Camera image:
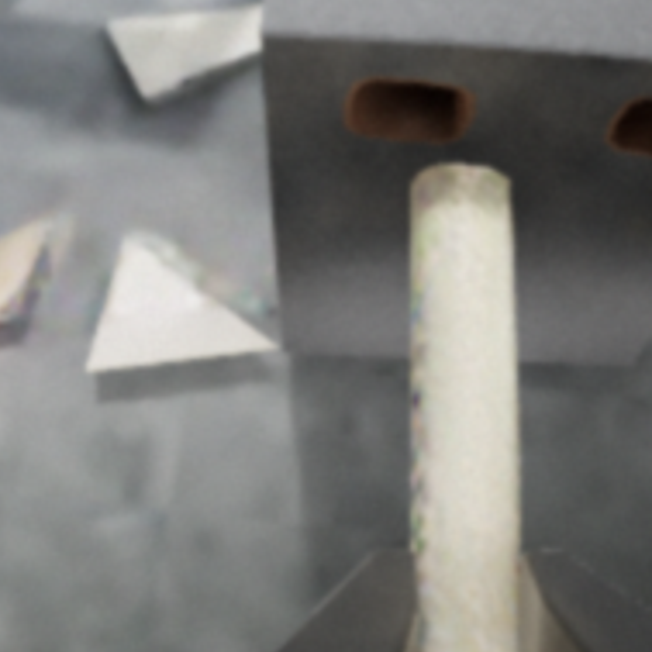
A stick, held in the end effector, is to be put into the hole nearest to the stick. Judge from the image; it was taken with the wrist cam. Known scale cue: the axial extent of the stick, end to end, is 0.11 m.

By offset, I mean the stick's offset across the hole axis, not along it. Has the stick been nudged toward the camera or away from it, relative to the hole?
Away from it
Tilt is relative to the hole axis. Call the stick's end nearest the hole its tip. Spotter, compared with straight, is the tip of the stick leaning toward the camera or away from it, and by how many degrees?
Toward the camera, 6°
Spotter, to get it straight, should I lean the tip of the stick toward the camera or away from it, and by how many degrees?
Away from the camera, 6°
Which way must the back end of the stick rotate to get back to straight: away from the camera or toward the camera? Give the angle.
Toward the camera, 6°
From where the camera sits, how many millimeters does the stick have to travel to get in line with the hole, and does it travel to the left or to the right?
5.8 mm, to the left
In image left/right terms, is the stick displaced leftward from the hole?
No
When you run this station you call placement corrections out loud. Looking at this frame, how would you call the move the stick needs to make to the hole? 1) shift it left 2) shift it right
1
